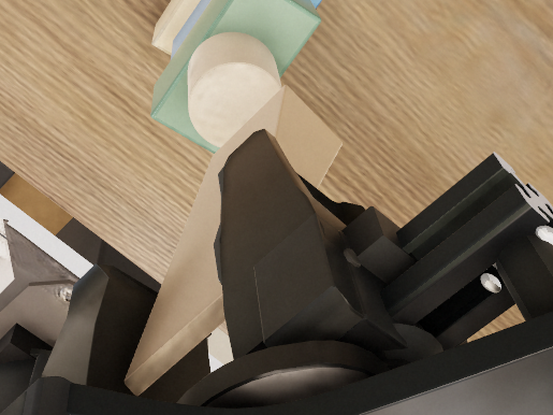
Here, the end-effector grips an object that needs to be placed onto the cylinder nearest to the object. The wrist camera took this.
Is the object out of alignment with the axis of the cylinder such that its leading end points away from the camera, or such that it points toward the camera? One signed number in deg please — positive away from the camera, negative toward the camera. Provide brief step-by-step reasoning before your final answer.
Leading end at [274, 146]
50 mm back along its center line: [236, 220]
If it were straight, that would be at [298, 255]
The difference has a component of 39.4 px toward the camera
At about 4.44 px/mm, that's 39.4 / 4.44 = 8.9 mm
Its tail end leans asin(8.9 / 50) = 10° that way, so its leading end points away from the camera
Answer: 10
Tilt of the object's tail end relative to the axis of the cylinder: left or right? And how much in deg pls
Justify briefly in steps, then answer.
Leading end at [274, 146]
50 mm back along its center line: [236, 220]
If it were straight, that would be at [298, 255]
The difference has a component of 54.6 px left
At about 5.16 px/mm, that's 54.6 / 5.16 = 10.6 mm
Its tail end leans asin(10.6 / 50) = 12° that way, so its leading end points right
Answer: left, 12°
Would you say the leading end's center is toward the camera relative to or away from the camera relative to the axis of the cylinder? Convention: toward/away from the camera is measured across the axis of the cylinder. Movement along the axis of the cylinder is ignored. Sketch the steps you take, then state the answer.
Leading end at [274, 146], cylinder at [237, 107]
Gap along the axis ≈ 40.3 mm
Pushed straight on, it lands at [261, 89]
Its miss has a component of 13.8 px toward the camera
Scale that way ≈ 3.08 px/mm
Offset = 13.8 / 3.08 = 4.5 mm
Answer: toward
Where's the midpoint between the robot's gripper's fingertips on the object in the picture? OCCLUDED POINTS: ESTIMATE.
[210, 238]
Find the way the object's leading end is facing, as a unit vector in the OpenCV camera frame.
[0.23, -0.24, 0.94]
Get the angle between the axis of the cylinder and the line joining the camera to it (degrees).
22°
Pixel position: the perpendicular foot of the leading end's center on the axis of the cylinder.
[245, 167]
